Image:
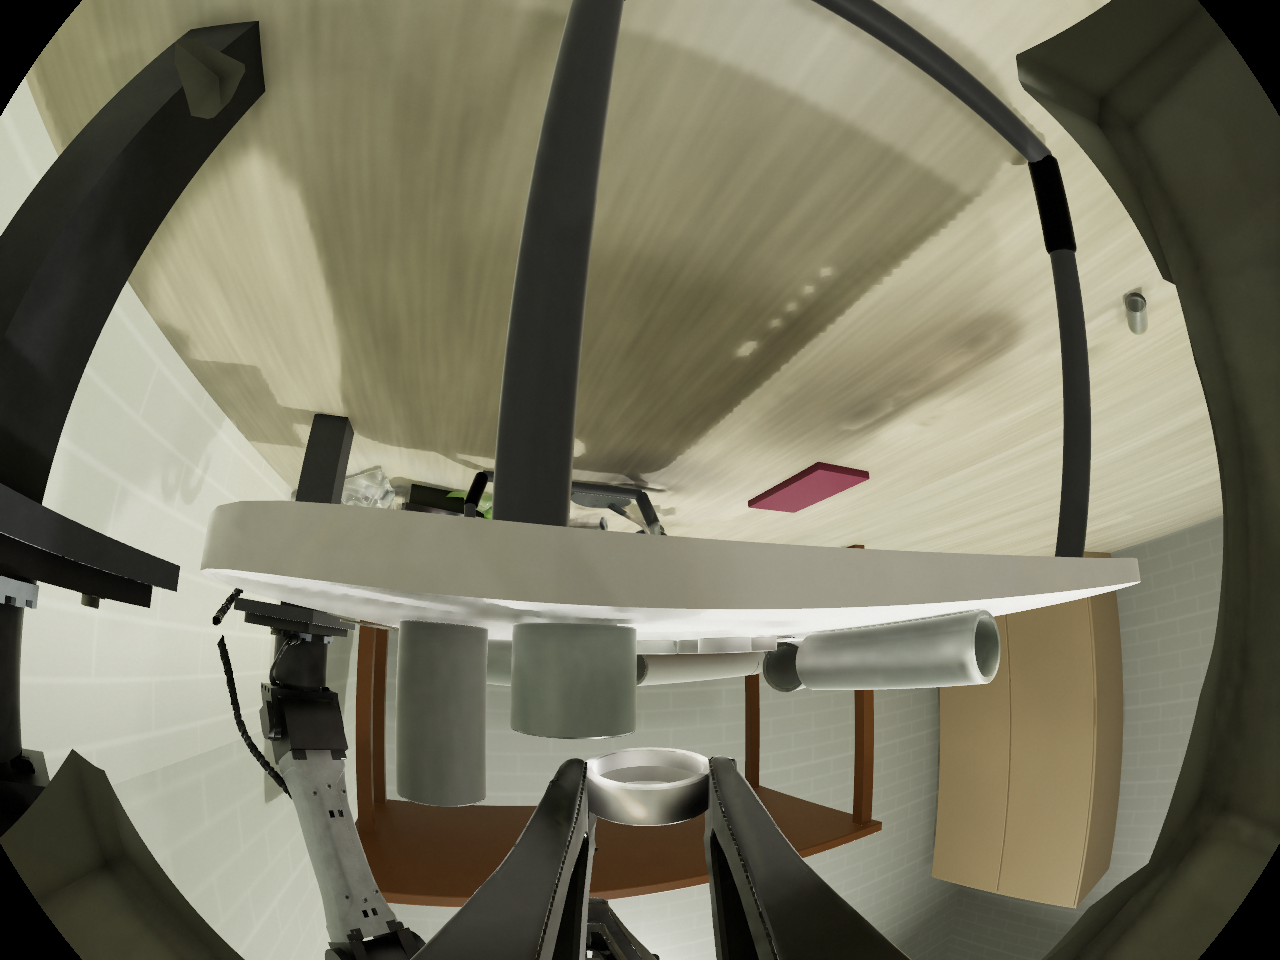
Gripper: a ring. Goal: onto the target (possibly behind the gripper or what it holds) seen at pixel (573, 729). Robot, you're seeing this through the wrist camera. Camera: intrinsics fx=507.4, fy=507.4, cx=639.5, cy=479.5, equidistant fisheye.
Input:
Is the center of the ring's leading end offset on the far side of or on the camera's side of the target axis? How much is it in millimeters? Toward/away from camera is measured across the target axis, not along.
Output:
4.4 mm to the camera's side

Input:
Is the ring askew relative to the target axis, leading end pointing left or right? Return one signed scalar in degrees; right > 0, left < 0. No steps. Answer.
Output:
-1

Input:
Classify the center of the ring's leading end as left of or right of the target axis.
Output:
Right

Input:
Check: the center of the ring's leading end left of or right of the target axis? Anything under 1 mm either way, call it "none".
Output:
Right

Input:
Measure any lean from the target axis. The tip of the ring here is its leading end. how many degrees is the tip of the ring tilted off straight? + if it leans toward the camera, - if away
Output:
+6°

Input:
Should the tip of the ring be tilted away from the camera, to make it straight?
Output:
Yes
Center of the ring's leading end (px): (647, 765)
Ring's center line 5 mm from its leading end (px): (648, 787)
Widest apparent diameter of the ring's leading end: 132 px
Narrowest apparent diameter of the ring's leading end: 41 px
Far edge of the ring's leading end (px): (643, 747)
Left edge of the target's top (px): (510, 725)
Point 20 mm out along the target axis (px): (573, 817)
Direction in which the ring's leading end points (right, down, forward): [-0.01, -0.97, 0.23]
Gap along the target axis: 6.8 mm
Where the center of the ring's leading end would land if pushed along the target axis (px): (648, 733)
